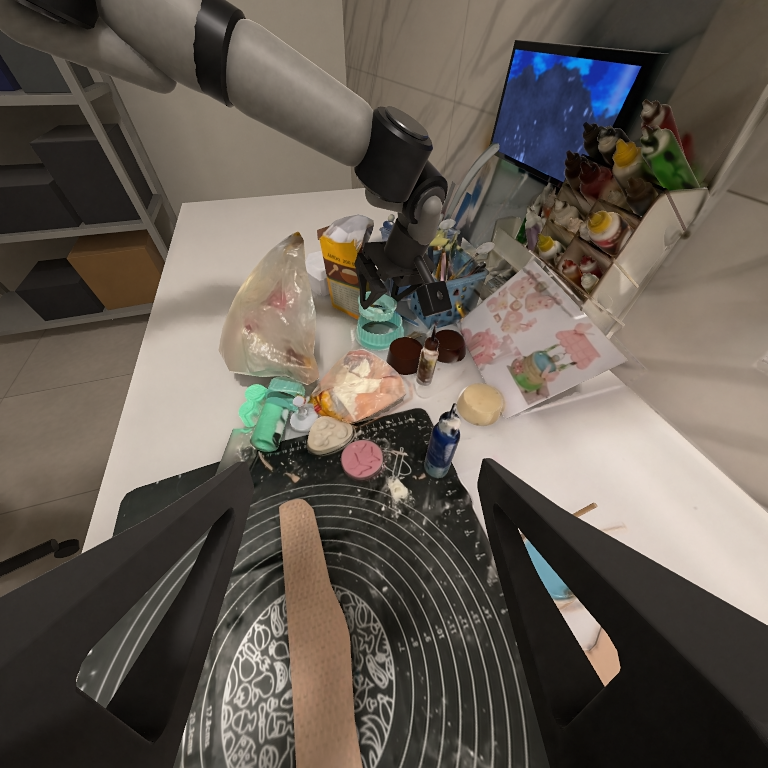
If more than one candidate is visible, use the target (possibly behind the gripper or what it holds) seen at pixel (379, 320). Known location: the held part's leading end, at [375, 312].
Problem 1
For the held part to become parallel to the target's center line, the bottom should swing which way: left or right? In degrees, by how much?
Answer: 8° right
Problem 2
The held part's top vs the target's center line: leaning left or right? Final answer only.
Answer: right
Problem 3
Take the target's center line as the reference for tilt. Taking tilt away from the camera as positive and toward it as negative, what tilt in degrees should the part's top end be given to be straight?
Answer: -7°
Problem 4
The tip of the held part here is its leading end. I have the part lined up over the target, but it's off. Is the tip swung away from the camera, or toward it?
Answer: Toward the camera.
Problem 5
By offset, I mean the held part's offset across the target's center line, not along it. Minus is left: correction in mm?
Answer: 7.2 mm
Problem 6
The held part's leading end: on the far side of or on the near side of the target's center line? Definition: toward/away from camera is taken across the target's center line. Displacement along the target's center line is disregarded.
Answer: far side
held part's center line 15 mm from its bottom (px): [377, 305]
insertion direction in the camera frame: [-0.02, 0.65, 0.76]
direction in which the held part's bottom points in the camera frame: [-0.16, 0.74, 0.66]
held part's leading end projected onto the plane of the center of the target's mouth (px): [375, 316]
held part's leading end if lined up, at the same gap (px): [379, 316]
